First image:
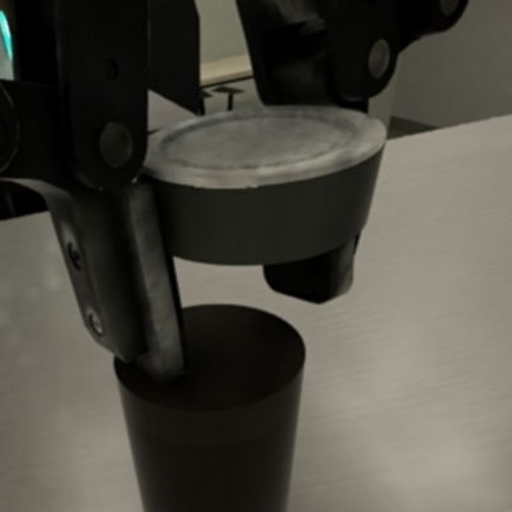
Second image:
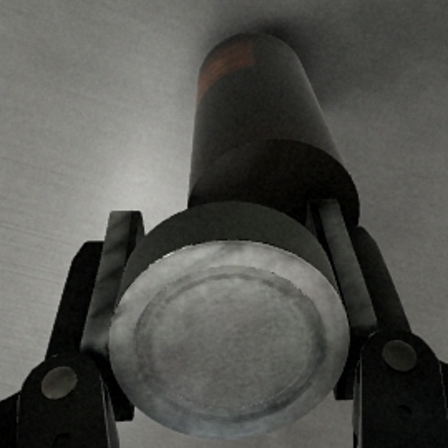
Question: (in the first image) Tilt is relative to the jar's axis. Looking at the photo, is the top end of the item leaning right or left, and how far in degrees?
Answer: Right, 2°
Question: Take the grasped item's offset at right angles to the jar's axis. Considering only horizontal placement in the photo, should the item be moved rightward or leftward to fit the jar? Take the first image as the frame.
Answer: It should be moved leftward.
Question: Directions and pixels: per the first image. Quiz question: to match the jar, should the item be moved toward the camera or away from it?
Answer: Toward it
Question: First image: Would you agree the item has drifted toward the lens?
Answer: No
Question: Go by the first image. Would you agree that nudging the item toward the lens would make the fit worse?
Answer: No
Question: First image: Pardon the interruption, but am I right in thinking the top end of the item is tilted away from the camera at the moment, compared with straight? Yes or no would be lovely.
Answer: No
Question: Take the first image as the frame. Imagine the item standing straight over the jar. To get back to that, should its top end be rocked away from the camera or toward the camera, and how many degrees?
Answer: Away from the camera, 3 degrees.
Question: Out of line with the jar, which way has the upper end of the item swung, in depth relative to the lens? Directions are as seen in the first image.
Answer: Toward the lens
